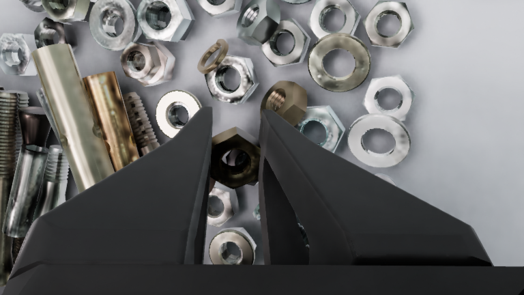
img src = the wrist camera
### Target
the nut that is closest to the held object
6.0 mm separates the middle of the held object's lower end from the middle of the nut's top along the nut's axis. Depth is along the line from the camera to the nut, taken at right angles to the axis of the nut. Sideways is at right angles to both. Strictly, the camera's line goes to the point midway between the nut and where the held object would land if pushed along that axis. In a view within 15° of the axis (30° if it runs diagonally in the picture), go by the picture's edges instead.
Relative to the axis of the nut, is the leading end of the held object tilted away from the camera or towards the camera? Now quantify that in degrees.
14° away
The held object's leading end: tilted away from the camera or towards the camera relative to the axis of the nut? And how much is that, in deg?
14° away
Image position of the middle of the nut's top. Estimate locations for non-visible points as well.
(246, 163)
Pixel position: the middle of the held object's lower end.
(233, 152)
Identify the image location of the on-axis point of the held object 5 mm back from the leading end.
(234, 160)
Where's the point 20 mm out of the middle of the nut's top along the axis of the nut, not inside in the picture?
(222, 178)
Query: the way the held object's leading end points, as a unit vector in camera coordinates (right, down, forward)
[-0.11, -0.39, 0.91]
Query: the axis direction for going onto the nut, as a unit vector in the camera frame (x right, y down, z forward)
[0.29, -0.16, 0.94]
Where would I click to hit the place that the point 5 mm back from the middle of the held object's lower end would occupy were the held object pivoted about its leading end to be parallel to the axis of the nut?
(227, 155)
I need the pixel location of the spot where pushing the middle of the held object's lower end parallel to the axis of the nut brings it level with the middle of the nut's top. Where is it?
(240, 149)
